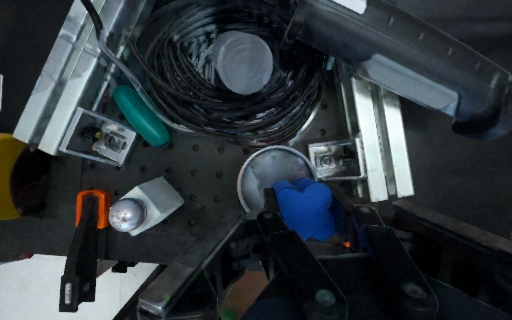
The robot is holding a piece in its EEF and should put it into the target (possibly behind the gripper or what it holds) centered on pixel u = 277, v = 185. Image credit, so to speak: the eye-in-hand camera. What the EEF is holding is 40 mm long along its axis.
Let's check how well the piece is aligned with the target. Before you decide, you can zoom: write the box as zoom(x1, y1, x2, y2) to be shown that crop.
zoom(210, 100, 400, 290)
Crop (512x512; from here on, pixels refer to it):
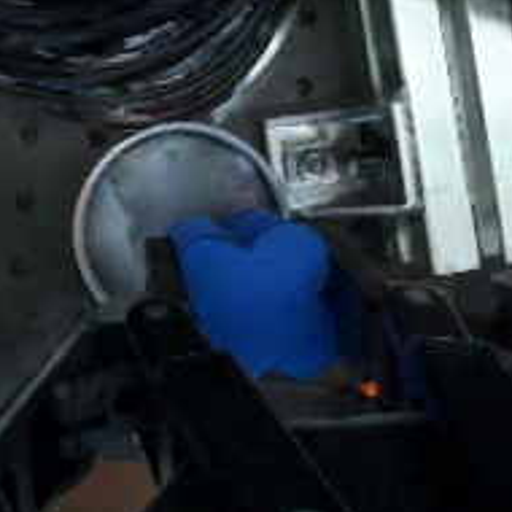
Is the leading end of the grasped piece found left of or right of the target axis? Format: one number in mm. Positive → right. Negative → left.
12.6
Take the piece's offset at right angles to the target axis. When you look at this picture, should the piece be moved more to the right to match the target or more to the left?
left
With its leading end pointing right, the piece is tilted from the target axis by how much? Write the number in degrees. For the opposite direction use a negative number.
0.4
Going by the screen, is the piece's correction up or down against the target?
The correction is up on the screen.
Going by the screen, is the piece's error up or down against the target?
The error is down on the screen.
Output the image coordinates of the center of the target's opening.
[182, 231]
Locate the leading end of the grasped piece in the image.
[227, 275]
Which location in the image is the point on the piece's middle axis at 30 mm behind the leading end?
[249, 297]
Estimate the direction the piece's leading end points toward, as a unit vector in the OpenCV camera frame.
[-0.02, -0.01, 1.00]
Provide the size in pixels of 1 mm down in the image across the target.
3.4
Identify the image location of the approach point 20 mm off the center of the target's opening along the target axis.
[191, 240]
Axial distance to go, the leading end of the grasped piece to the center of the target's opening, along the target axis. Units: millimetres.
Can't tell exactly when looking along the axis: roughly 0 to 8 mm. A side view would settle it.
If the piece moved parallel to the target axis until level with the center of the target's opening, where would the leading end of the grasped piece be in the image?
[225, 272]
